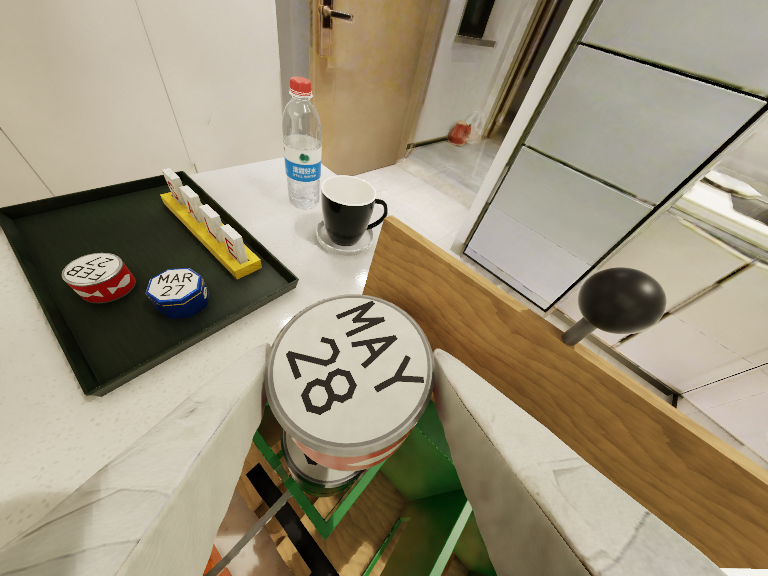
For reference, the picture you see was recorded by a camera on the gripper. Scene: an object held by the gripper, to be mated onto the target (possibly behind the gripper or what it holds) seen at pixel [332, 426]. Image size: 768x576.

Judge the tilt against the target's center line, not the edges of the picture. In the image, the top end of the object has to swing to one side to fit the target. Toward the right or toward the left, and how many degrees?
Toward the right, 6°
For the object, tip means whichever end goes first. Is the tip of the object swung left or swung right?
It's swung right.
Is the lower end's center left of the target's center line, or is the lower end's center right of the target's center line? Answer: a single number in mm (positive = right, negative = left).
6.2
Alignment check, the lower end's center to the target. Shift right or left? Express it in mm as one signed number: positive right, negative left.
-6.2
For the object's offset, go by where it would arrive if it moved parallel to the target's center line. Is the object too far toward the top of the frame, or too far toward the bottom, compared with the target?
Too far toward the top
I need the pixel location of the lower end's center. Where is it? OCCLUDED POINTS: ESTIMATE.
(353, 395)
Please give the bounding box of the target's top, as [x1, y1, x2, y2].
[281, 378, 380, 486]
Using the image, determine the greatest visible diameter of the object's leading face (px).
135
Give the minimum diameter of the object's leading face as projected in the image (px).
127
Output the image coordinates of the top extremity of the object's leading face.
(357, 338)
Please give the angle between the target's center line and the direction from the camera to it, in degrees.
14
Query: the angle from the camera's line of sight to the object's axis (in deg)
18
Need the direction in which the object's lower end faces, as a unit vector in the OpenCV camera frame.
[-0.08, 0.64, 0.76]
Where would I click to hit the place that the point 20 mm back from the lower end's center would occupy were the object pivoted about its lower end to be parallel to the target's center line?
(359, 375)
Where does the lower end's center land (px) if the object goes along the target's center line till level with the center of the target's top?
(344, 425)
